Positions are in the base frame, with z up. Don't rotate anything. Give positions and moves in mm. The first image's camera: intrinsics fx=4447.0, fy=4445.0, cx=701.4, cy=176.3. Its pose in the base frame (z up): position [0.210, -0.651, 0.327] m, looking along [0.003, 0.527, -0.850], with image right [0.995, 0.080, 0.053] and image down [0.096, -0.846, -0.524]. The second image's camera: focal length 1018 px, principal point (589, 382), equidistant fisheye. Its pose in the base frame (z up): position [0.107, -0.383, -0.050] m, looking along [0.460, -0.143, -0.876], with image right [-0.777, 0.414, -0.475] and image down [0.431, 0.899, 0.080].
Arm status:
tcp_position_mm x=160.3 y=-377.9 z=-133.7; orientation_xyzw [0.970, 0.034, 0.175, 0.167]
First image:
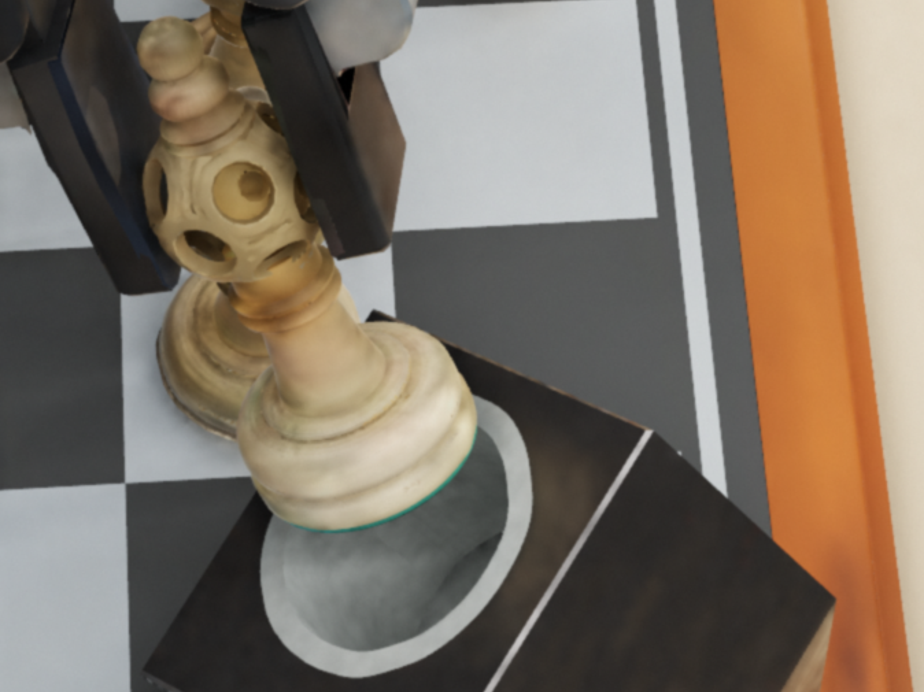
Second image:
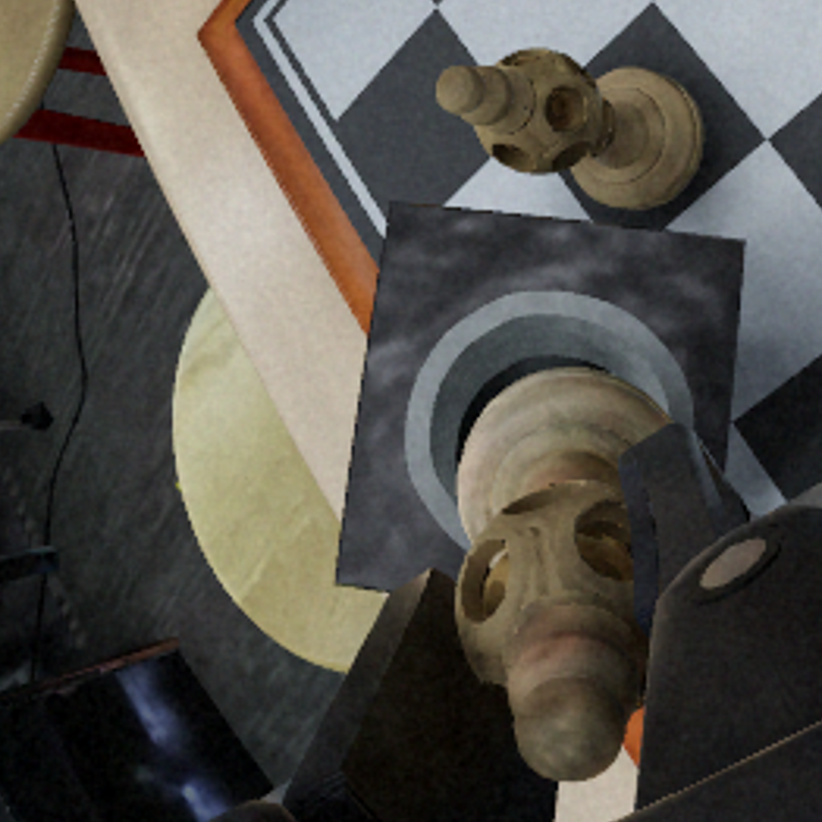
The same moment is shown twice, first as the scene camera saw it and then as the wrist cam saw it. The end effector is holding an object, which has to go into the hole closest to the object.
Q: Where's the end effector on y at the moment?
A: -377.9 mm
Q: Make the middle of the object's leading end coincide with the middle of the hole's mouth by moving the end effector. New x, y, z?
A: x=164.1 y=-385.0 z=-138.9
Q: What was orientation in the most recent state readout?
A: [0.970, 0.034, 0.175, 0.167]
